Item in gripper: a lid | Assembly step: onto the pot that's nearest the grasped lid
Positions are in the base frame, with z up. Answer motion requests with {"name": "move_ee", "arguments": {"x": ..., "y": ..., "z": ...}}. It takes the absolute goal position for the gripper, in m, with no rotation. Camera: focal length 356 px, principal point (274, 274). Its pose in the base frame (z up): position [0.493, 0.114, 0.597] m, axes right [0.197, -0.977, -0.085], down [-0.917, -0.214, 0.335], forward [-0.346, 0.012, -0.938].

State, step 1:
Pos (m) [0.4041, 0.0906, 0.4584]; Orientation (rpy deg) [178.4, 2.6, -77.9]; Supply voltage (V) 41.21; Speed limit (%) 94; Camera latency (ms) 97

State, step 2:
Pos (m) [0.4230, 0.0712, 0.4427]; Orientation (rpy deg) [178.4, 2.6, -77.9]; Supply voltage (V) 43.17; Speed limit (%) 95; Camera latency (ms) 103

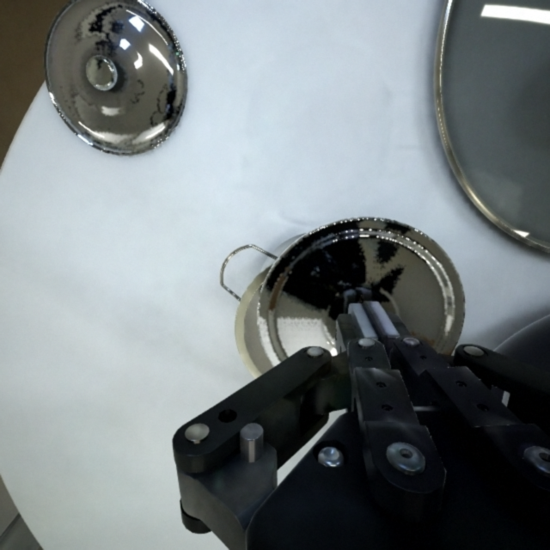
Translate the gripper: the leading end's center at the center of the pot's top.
{"name": "move_ee", "arguments": {"x": 0.4009, "y": 0.0836, "z": 0.4271}}
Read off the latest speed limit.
95%
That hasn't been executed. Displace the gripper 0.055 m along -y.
{"name": "move_ee", "arguments": {"x": 0.4230, "y": 0.0162, "z": 0.4427}}
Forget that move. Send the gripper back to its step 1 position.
{"name": "move_ee", "arguments": {"x": 0.4041, "y": 0.0906, "z": 0.4584}}
